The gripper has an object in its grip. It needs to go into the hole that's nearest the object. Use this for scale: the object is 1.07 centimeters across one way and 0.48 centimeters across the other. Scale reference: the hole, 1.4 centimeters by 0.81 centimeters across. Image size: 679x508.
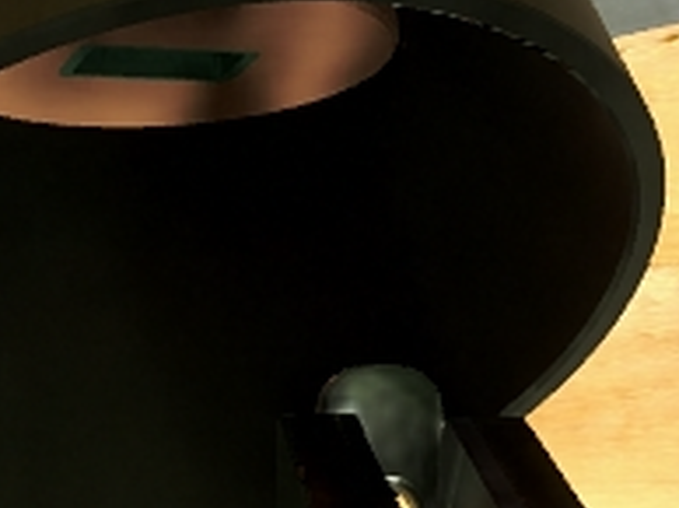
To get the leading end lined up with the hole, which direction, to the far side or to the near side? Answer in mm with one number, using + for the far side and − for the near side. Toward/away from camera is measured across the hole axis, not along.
-11.5
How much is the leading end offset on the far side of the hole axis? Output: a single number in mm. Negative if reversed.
11.5
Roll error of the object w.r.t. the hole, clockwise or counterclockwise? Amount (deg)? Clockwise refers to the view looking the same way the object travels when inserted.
counterclockwise, 12.3°
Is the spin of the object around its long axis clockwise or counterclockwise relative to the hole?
counterclockwise
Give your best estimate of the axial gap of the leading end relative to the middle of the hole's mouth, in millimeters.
26.2 mm
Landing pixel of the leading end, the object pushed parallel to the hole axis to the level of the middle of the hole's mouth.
(354, 87)
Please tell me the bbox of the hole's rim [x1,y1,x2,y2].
[69, 46, 248, 80]
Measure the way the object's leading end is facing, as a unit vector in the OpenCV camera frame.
[-0.02, -0.98, 0.22]
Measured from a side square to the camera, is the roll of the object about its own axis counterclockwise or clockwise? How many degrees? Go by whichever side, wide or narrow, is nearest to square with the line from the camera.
clockwise, 11.7°
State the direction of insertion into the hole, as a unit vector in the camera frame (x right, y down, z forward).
[-0.04, -0.97, 0.24]
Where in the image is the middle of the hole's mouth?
(157, 64)
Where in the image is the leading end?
(375, 367)
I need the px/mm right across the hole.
11.4
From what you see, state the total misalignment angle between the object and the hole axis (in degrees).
1.5°
